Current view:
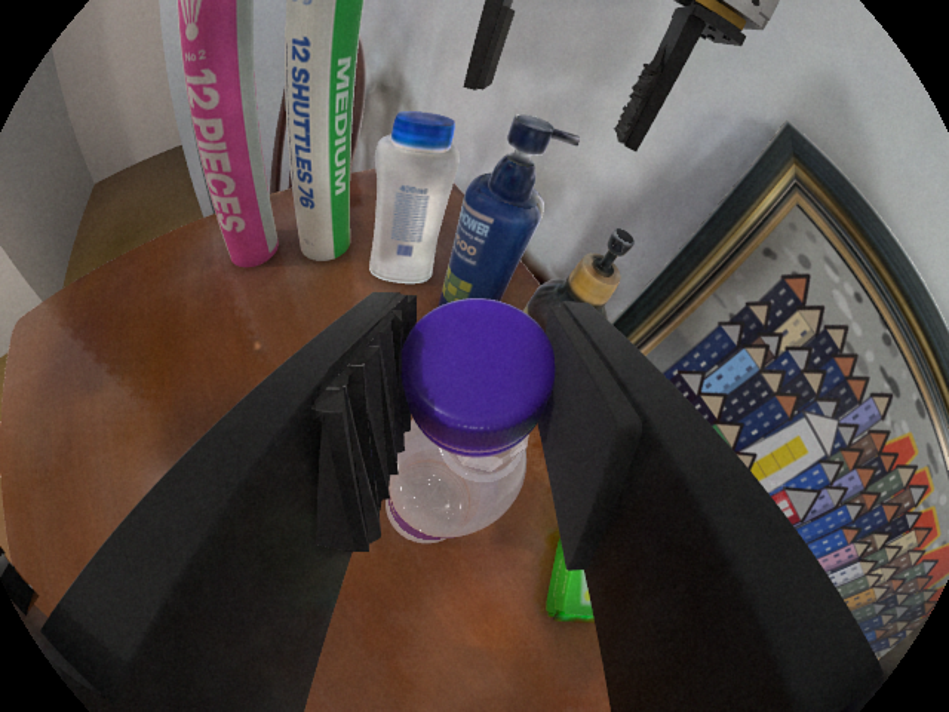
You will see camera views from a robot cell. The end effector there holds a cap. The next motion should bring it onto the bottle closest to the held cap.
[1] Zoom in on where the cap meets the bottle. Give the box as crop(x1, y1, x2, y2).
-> crop(320, 280, 620, 580)
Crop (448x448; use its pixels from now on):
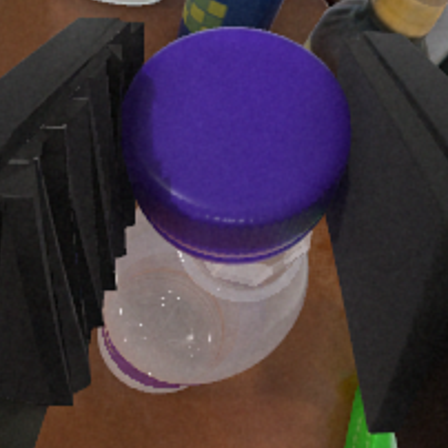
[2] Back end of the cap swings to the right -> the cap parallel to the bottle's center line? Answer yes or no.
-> yes
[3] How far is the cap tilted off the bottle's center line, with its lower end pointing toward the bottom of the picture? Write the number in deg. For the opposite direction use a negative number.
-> 2
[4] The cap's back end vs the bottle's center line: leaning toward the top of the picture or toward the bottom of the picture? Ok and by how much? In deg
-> up, 2°
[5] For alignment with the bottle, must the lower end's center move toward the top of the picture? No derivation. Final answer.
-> yes
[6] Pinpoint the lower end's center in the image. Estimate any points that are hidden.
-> (232, 170)
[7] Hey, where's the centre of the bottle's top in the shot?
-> (259, 214)
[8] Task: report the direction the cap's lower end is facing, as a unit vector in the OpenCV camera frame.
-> [-0.03, 0.54, 0.84]
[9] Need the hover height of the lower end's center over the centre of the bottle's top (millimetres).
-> 27 mm
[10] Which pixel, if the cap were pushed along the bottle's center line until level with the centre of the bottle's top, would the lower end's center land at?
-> (200, 227)
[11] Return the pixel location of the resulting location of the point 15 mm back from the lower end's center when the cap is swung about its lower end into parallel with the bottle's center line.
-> (260, 122)
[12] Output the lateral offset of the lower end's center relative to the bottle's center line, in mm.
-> 13 mm
